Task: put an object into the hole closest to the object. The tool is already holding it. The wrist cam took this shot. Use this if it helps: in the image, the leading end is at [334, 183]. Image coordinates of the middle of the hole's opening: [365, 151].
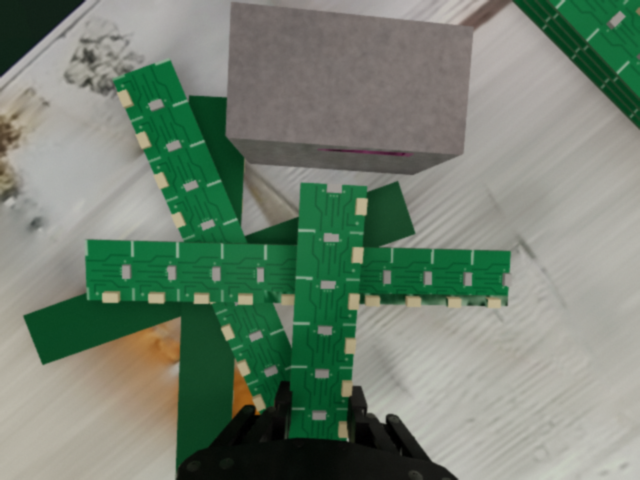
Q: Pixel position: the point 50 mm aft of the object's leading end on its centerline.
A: [327, 290]
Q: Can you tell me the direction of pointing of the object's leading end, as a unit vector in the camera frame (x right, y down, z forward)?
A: [0.06, -0.99, -0.13]
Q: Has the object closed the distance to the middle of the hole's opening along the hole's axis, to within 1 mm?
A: No
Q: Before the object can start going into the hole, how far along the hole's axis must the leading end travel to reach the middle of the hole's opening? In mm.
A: 11.5 mm
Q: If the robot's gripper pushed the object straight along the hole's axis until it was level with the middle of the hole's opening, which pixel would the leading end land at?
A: [335, 158]
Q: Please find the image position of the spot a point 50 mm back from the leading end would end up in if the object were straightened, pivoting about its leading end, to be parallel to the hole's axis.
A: [327, 292]
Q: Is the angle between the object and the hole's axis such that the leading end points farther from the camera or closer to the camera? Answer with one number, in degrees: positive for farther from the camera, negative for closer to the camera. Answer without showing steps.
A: -4
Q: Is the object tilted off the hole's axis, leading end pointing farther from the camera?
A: No
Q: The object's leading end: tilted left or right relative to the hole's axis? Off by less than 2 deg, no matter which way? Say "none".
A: none
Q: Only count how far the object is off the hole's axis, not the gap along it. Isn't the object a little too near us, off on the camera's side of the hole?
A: No
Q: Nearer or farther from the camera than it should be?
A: farther
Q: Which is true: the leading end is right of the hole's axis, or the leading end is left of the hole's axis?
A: Left
